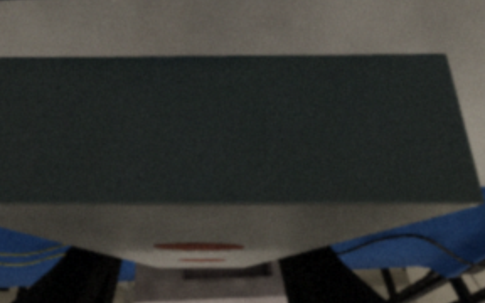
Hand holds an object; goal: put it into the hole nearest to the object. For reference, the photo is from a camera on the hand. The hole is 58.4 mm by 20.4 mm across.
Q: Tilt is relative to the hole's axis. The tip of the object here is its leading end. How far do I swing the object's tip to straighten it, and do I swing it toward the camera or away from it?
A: 15.4°, toward the camera
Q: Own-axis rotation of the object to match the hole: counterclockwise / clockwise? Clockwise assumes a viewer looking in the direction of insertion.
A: counterclockwise
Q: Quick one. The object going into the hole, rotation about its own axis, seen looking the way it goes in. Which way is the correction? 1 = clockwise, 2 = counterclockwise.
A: 2
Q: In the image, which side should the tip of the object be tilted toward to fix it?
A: Right
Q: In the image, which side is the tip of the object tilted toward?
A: Left
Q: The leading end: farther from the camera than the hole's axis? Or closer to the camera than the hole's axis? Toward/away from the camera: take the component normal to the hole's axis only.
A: farther
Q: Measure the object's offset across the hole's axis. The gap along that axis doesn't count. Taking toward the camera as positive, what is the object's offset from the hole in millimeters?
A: -2.7 mm
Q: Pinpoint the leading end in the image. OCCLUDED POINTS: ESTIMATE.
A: [200, 255]
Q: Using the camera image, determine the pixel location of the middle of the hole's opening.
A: [225, 262]
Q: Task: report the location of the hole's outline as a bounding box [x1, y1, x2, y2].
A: [181, 245, 273, 280]
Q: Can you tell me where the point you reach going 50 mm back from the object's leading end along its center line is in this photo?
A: [200, 249]
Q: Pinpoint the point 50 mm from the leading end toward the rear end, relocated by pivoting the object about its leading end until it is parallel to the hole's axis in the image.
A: [198, 223]
